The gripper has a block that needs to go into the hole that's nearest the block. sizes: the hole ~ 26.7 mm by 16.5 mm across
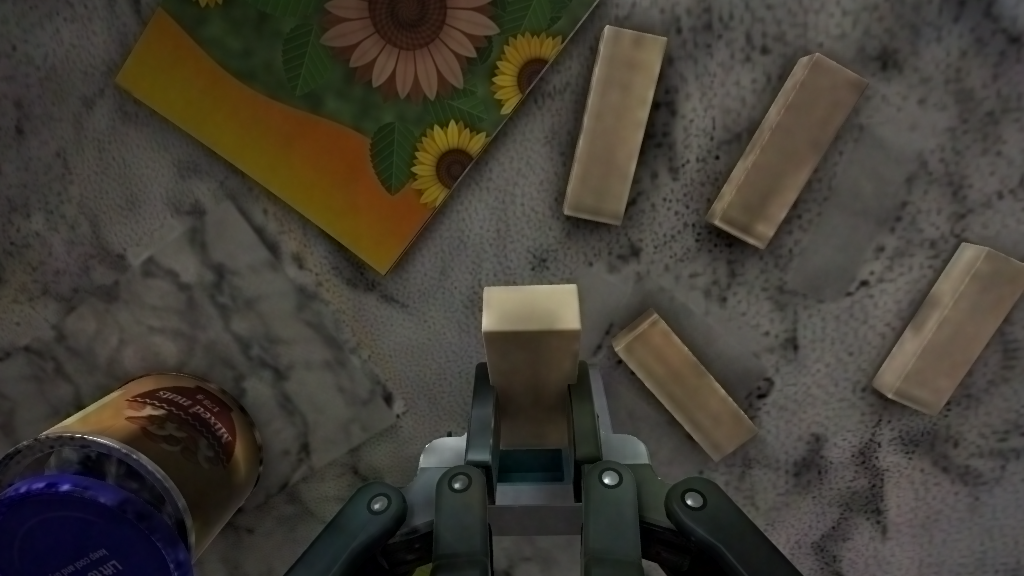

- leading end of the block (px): [535, 430]
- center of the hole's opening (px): [528, 464]
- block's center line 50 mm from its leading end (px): [532, 358]
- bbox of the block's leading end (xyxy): [500, 410, 570, 450]
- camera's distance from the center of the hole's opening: 21.8 cm
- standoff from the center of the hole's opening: 18 mm
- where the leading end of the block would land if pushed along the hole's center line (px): [536, 465]
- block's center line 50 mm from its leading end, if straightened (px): [532, 313]
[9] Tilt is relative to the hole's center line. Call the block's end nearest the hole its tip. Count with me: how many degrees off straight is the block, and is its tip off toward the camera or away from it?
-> 22 degrees, away from the camera.
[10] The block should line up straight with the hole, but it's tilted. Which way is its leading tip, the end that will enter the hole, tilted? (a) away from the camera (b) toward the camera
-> a
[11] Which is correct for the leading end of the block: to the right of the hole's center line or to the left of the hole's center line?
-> right
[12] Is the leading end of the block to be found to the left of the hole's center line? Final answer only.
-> no
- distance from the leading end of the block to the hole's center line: 3 mm
